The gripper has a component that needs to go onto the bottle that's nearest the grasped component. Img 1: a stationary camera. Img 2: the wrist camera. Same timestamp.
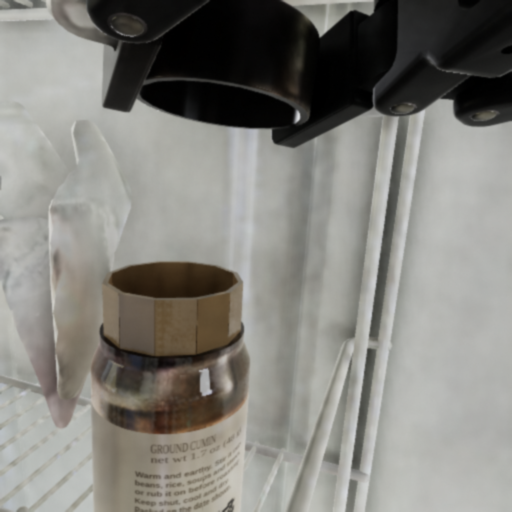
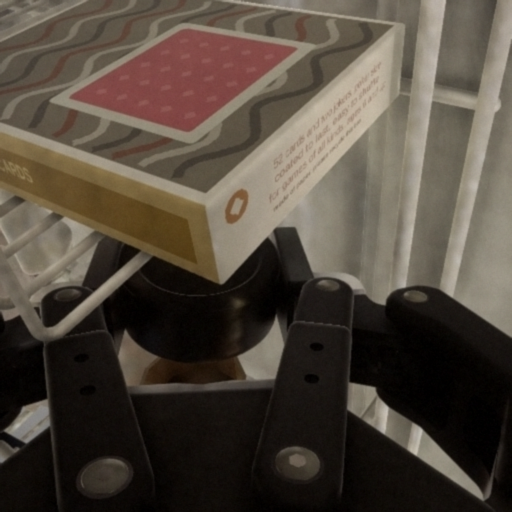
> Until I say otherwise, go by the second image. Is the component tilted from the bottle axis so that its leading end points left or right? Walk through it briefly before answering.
Leading end at (199, 307)
10 mm back along its center line: (199, 280)
If it were straight, that would be at (194, 282)
The difference has a component of 4.9 px right
At about 3.62 px/mm, that's 4.9 / 3.62 = 1.4 mm
Its top leans asin(1.4 / 10) = 8° that way, so its leading end points left
=> left
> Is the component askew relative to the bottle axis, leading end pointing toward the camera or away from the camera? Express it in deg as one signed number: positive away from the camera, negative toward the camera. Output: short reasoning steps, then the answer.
If it were straight, the component would be seen about 44° from end-on
It's seen about 49° from end-on
Its top leans 49 - 44 = 5° away from the camera, so its leading end points toward the camera
=> -5
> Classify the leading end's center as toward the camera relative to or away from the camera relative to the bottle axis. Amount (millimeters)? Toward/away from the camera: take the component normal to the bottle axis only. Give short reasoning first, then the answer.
The second image: leading end at (199, 307), bottle at (191, 383)
The first image: leading end at (221, 108), bottle at (174, 277)
Let g be the gap along the axis, d the offset away from the second image's camera, and s the offset to the right in the second image
s ≈ 8.0 mm
In the second image it looks 20.2 mm out along the axis: 0.6 g + 0.8 d - 0.03 s = 20.2
In the first image it looks 42.4 mm out along the axis: 0.96 g + 0.27 d + 0.12 s = 42.4
Solving: g = 45.6 mm, d = -8.6 mm
=> toward, 8.6 mm
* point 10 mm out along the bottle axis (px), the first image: (175, 242)
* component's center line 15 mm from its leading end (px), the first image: (228, 46)
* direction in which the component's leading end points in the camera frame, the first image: [-0.13, 0.99, 0.09]
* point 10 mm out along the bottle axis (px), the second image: (187, 366)
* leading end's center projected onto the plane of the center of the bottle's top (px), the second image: (218, 397)
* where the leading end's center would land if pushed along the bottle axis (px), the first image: (214, 281)
